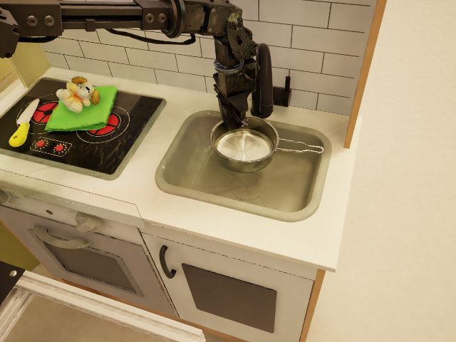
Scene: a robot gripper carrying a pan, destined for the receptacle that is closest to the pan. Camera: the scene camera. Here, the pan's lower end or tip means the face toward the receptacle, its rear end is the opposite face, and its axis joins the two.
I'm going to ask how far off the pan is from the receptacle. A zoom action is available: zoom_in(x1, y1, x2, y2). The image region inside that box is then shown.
zoom_in(120, 0, 380, 260)
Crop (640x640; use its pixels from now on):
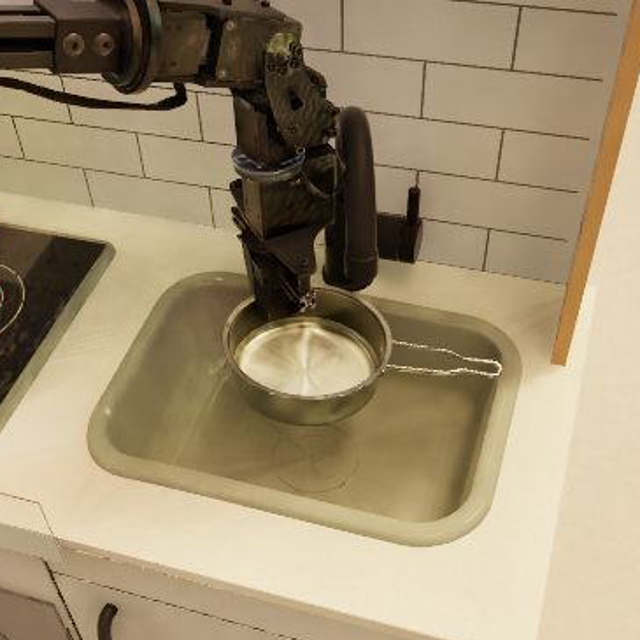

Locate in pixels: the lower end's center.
[305, 373]

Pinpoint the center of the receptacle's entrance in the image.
[306, 385]

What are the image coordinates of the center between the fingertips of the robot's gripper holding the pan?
[275, 310]

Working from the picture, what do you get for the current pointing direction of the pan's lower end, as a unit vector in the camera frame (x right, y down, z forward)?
[-0.01, 0.67, 0.74]

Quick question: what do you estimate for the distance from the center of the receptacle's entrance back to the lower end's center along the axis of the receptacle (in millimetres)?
8.8 mm

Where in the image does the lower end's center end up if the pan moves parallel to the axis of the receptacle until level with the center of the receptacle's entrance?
[305, 383]

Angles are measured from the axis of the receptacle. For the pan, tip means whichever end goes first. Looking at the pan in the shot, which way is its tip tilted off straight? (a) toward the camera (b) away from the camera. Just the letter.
a

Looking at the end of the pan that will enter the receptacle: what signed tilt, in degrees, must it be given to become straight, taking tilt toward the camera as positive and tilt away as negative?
-1.5°

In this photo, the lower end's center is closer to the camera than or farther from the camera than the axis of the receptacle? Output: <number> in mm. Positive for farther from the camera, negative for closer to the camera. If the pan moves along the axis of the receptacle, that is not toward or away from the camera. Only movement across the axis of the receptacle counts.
2.1

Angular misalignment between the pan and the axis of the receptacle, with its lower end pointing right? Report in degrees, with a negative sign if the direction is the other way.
-4.2

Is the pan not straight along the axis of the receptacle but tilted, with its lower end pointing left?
Yes
